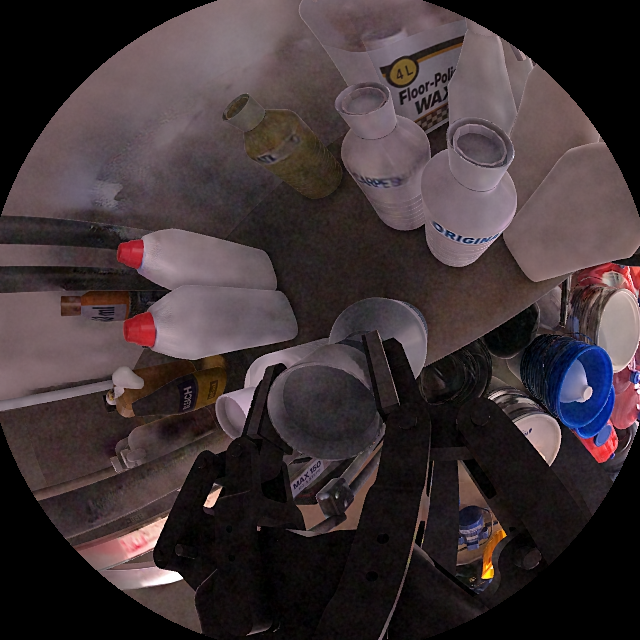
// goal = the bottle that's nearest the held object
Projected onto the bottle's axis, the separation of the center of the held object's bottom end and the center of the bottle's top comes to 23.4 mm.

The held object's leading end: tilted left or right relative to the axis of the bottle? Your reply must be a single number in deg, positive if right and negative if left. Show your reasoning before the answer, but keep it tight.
Leading end at x=338, y=381
30 mm back along its center line: x=323, y=414
If it were straight, that would be at x=306, y=404
The difference has a component of 16.3 px right
At about 2.5 px/mm, that's 16.3 / 2.5 = 6.5 mm
Its back end leans asin(6.5 / 30) = 13° that way, so its leading end points left
=> -13
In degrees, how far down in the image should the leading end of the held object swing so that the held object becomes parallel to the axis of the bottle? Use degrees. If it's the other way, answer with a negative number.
+5
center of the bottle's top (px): x=349, y=368
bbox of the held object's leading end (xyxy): [300, 343, 378, 415]
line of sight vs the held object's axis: 26°
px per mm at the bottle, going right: 1.7
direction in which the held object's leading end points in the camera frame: [0.24, -0.15, 0.96]
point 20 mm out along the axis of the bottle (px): x=335, y=378
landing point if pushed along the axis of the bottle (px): x=353, y=369
